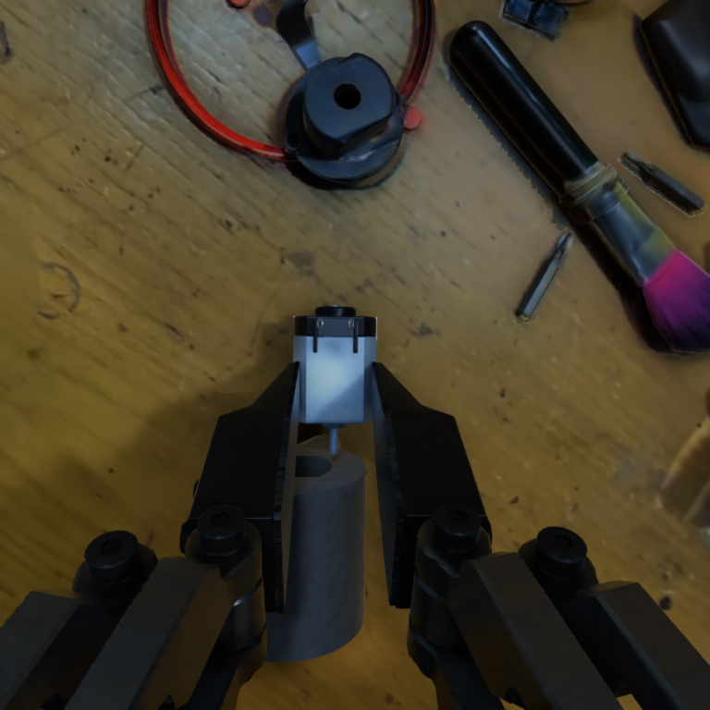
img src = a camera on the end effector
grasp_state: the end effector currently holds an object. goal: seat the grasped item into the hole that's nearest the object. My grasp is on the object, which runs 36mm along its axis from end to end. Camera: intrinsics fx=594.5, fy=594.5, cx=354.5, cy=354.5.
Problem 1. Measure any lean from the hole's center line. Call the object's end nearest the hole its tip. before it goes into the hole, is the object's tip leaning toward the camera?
yes
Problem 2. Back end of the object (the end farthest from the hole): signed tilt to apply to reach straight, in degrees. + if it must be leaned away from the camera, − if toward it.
-7°
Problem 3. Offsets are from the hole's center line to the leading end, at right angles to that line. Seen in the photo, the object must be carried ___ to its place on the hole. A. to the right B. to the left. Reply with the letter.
B
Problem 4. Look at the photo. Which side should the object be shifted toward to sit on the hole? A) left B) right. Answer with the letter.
A
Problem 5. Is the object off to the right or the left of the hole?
It's off to the right.
